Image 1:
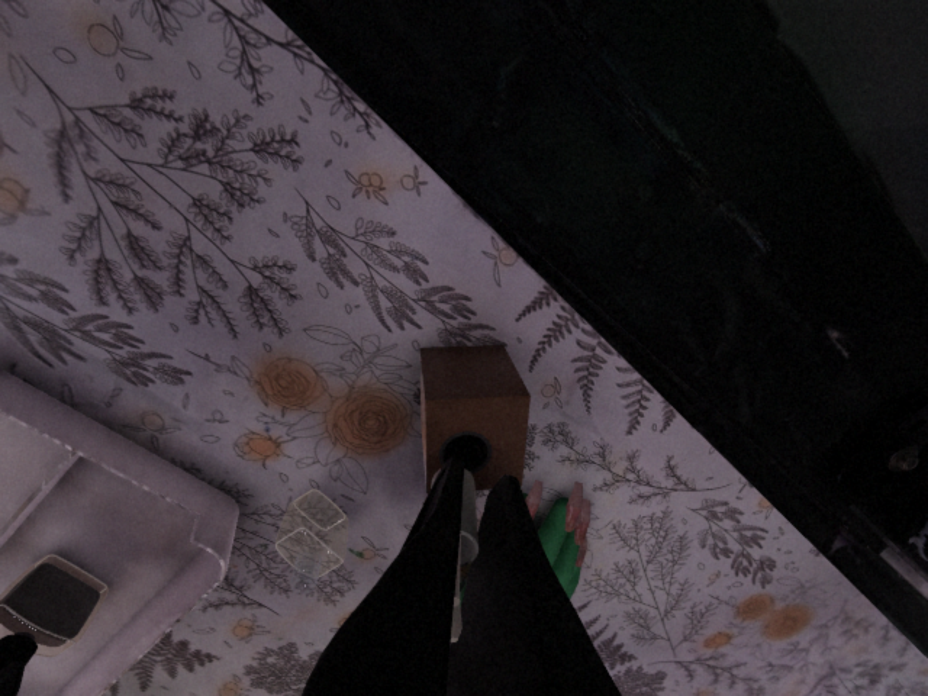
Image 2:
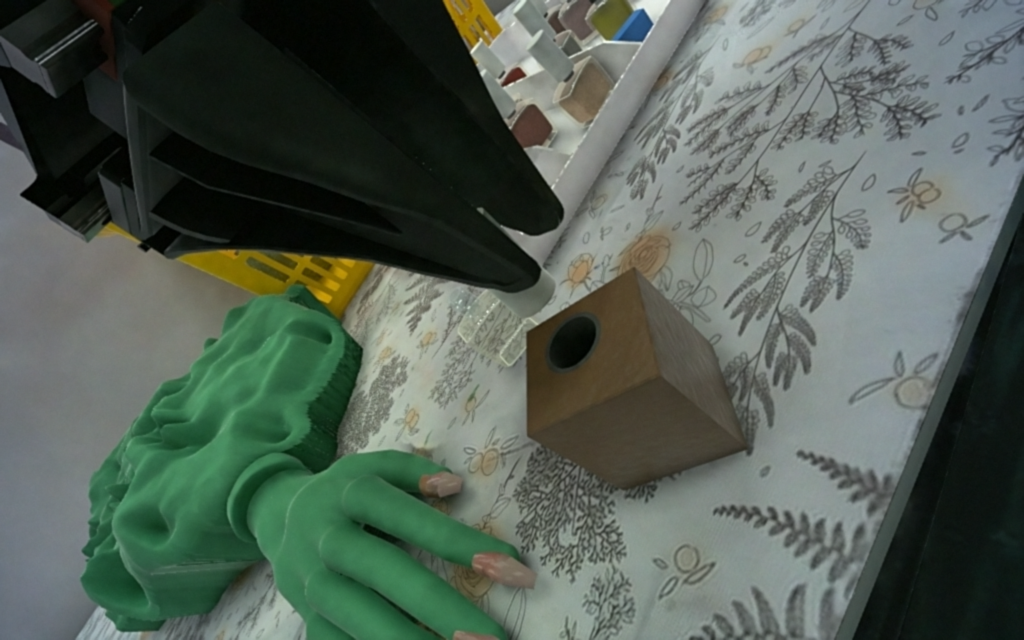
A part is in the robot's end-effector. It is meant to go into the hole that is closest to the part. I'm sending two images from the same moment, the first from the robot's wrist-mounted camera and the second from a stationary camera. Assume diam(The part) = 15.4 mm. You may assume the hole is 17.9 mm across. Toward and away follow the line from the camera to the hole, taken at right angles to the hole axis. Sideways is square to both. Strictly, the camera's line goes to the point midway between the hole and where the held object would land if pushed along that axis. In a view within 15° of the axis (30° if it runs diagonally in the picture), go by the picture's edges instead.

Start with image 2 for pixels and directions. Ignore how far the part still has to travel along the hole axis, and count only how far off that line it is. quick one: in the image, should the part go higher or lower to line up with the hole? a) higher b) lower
b

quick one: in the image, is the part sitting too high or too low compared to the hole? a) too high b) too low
a

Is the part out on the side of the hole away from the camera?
Yes

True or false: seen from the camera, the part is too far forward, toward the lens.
False

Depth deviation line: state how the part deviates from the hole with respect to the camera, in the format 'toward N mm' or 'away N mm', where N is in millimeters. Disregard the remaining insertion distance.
away 5.6 mm

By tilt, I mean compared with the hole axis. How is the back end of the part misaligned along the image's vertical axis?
Tilted up

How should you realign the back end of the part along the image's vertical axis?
Tilt it down

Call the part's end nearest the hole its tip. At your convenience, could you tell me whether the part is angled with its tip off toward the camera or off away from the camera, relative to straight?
Toward

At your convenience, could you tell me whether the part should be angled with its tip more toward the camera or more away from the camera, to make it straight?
Away
